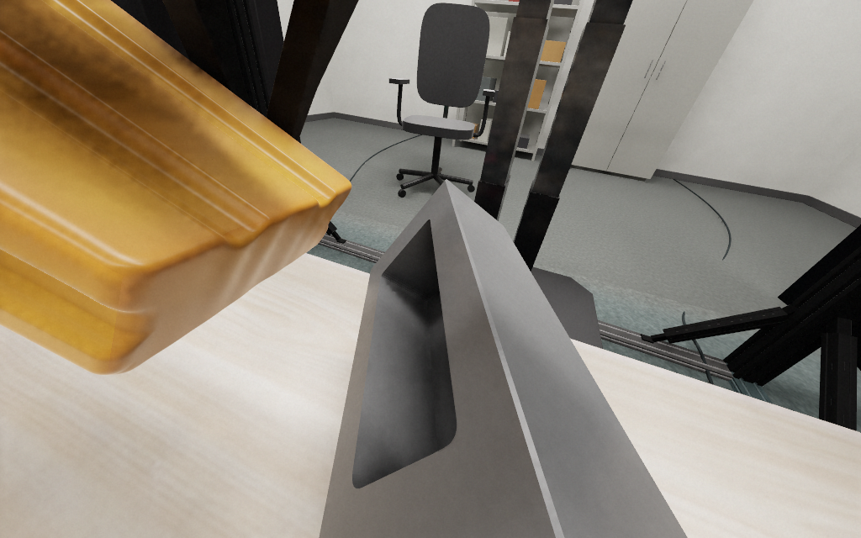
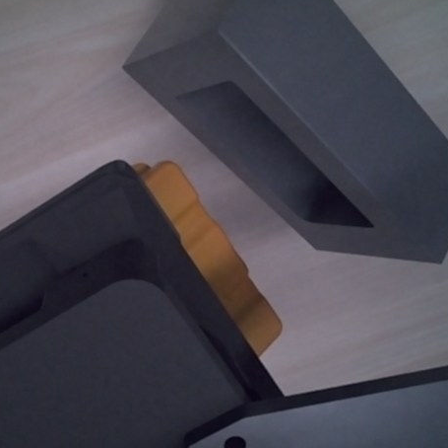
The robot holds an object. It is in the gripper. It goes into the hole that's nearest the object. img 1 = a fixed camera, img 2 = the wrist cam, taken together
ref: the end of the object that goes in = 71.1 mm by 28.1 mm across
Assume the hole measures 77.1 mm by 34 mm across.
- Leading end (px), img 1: [279, 252]
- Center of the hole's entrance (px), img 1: [401, 317]
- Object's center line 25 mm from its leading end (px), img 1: [187, 190]
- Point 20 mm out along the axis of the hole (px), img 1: [339, 286]
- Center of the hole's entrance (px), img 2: [274, 161]
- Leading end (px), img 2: [212, 242]
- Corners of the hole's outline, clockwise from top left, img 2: [172, 95], [232, 79], [377, 228], [306, 224]
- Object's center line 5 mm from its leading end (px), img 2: [201, 252]
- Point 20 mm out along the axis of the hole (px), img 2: [246, 209]
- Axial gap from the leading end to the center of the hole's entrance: 36 mm
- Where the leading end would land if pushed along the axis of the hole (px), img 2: [264, 155]
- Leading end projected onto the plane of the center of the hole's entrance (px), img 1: [397, 312]

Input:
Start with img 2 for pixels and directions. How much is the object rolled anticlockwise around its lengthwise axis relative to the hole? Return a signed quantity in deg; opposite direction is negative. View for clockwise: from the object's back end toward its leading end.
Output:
1

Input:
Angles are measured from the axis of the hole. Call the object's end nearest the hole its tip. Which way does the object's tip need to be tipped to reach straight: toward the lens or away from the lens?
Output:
Toward the lens, by 6°.

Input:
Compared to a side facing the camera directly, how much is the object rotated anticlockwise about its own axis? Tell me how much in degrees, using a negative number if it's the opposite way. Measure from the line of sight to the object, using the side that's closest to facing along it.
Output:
-25
